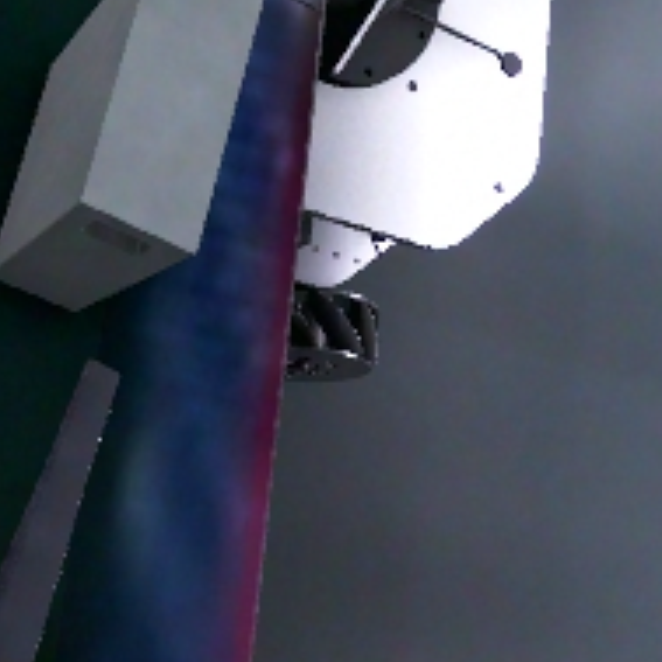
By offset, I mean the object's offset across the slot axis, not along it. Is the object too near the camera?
No
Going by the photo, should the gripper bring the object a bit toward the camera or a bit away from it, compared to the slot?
A bit toward the camera, 4 mm.
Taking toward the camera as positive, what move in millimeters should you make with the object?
4 mm
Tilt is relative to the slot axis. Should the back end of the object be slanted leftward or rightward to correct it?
It should be slanted rightward.
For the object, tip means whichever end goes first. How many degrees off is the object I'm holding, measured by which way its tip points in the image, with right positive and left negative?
4.4°
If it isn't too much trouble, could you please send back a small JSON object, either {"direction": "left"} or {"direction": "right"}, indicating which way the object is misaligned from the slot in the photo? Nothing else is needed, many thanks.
{"direction": "right"}
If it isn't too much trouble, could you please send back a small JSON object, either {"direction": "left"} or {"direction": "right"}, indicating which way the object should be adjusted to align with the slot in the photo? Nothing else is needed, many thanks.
{"direction": "left"}
